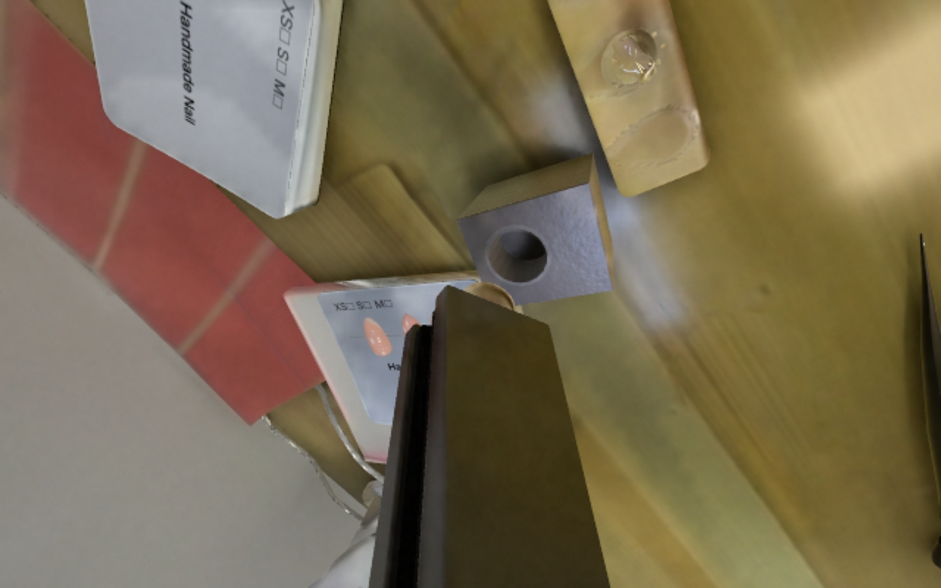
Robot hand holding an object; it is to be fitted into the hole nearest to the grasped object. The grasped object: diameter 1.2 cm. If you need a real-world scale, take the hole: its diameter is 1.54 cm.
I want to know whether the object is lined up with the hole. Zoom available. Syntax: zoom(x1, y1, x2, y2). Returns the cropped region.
zoom(420, 170, 610, 360)
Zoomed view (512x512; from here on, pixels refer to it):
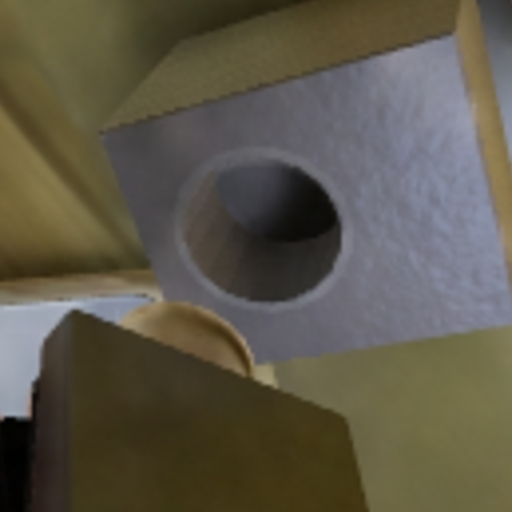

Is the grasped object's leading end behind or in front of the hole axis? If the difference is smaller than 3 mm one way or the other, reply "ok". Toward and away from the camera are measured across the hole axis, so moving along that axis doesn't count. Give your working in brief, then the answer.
Leading end at [180, 362], hole at [260, 233]
Gap along the axis ≈ 21.9 mm
Pushed straight in, it lands at [237, 241]
Its miss has a component of 17.3 px away from the viewer
Scale that way ≈ 9.11 px/mm
Offset = 17.3 / 9.11 = 1.9 mm
Answer: ok

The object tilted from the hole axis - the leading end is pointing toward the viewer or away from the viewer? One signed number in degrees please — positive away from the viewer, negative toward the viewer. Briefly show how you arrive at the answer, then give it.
If it were straight, the object would be seen about 36° from end-on
It's seen about 41° from end-on
Its tail end leans 41 - 36 = 5° away from the viewer, so its leading end points toward the viewer
Answer: -5
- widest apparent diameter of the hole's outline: 160 px
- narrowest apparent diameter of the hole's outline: 142 px
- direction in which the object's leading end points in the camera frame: [0.28, -0.59, 0.76]
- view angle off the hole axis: 28°
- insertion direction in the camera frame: [0.29, -0.51, 0.81]
